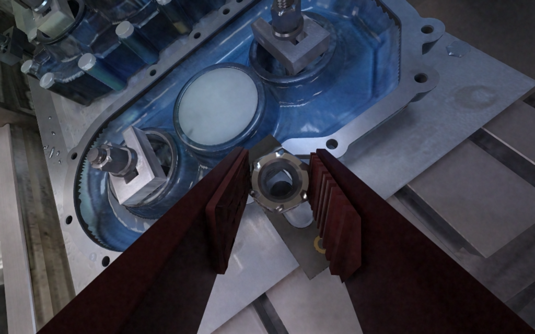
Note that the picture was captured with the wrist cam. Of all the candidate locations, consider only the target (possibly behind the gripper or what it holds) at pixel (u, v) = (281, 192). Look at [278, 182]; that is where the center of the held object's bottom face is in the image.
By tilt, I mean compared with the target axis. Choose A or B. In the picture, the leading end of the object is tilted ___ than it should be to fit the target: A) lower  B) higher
B

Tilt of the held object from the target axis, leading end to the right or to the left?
left

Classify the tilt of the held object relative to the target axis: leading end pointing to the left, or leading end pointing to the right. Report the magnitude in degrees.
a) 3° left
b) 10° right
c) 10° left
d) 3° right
c

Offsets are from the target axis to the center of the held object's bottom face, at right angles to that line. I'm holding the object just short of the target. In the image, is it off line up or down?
up

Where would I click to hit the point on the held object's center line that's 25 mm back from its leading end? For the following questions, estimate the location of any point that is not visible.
[279, 180]

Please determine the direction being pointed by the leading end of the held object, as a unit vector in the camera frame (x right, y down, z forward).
[0.04, 0.13, 0.99]

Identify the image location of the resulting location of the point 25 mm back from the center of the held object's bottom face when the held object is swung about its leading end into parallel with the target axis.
[268, 173]
